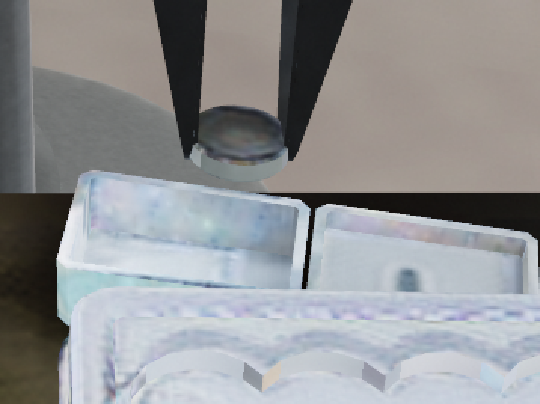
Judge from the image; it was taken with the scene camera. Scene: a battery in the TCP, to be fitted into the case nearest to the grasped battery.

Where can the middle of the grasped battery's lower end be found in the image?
(237,156)

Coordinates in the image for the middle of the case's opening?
(187,233)

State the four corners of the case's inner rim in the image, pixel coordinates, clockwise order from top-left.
(90,176), (299,206), (289,292), (68,261)

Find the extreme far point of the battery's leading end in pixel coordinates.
(239,127)

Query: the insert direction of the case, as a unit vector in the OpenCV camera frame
[-0.15, 0.63, 0.76]

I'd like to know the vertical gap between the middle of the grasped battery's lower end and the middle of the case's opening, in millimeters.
8.7 mm

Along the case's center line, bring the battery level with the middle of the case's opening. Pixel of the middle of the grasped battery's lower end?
(232,218)

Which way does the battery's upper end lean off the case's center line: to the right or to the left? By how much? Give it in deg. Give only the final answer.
left, 0.4 degrees

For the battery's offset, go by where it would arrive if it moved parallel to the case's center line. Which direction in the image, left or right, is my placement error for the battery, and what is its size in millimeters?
Right, 4.9 mm

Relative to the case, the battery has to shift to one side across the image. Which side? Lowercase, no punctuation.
left

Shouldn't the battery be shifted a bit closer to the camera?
Yes

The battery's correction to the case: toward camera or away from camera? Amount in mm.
Toward camera, 3.5 mm.

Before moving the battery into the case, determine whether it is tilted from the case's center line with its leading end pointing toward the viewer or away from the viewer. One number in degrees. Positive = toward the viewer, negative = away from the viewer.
+1.9

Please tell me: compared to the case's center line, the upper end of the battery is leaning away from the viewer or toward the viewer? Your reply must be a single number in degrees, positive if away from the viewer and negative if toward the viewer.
+1.9
